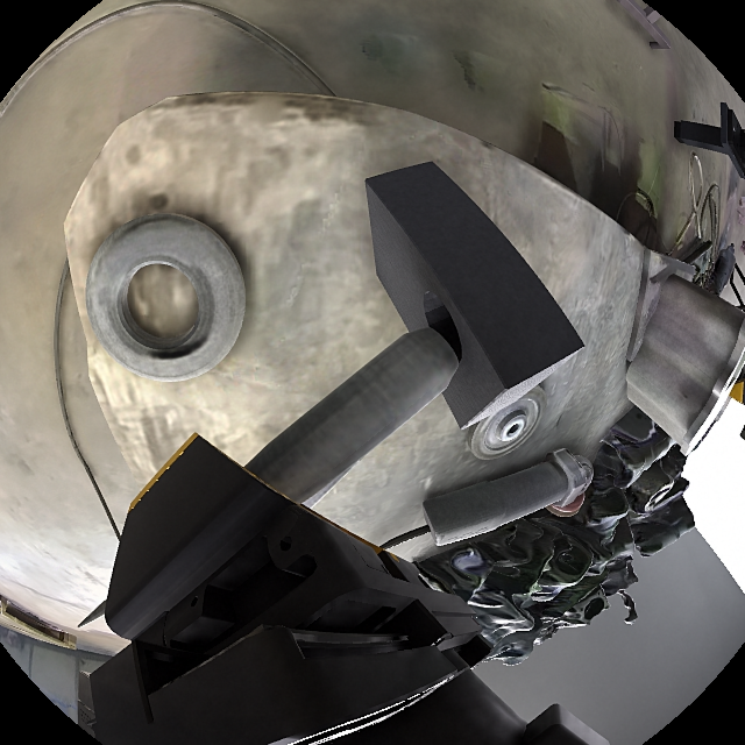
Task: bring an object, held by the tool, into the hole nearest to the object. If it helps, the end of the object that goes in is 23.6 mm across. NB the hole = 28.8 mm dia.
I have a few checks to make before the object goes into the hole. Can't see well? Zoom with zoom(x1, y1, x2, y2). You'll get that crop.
zoom(190, 240, 530, 580)
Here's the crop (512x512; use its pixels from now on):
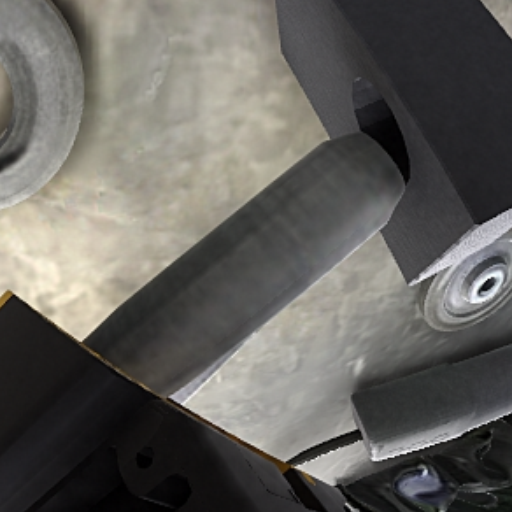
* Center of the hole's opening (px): [379, 132]
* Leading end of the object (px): [378, 161]
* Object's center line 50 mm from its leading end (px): [209, 300]
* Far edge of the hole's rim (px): [364, 140]
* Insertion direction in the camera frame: [0.91, -0.41, 0.06]
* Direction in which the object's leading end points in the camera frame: [0.77, -0.63, 0.08]
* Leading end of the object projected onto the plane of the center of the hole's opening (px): [396, 153]
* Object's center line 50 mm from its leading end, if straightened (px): [179, 250]
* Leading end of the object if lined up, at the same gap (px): [361, 140]
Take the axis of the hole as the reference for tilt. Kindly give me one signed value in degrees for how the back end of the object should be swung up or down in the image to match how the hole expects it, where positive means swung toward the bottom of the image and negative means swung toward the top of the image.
-15°
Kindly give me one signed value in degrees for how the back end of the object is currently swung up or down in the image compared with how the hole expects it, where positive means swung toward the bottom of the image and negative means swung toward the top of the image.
+15°
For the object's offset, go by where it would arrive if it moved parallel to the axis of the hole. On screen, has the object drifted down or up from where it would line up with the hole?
Down
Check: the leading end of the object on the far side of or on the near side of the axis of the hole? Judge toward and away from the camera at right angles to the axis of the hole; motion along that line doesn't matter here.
Near side
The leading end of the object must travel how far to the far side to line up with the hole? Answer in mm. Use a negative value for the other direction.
5.9
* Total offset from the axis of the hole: 8.6 mm
